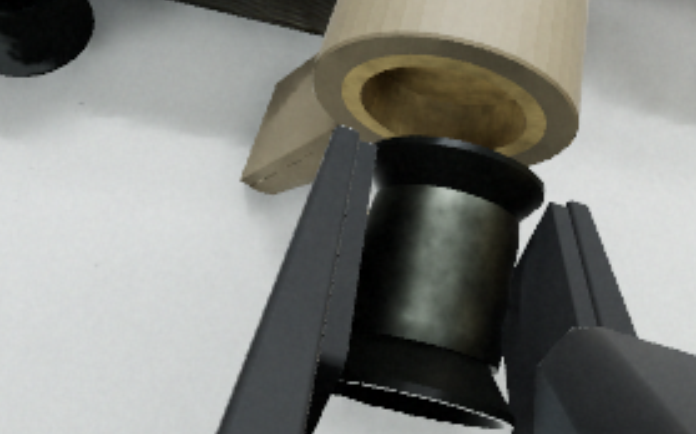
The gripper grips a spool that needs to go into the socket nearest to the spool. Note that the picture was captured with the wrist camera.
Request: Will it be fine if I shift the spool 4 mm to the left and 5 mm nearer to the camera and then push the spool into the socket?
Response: No. That move goes the wrong way. Tilt the spool's back end 2.6 degrees nearer to the camera, pivoting on its leading end. Shift the spool 4 mm to the left and 5 mm further from the camera. Then push it straight in.
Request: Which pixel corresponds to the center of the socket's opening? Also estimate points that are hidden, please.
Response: (442, 112)
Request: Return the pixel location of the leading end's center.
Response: (454, 176)
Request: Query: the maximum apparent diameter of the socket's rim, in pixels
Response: 170 px
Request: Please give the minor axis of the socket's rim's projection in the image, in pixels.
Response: 79 px
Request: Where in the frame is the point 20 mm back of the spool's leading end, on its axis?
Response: (428, 301)
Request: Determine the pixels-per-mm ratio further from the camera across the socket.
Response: 2.5
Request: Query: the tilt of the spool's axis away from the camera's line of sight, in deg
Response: 69.9 degrees
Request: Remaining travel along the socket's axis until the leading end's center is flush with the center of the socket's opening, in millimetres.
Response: 14 mm
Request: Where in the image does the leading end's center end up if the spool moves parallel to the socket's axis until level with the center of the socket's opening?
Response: (468, 103)
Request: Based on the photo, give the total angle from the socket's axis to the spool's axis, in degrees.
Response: 2.8 degrees
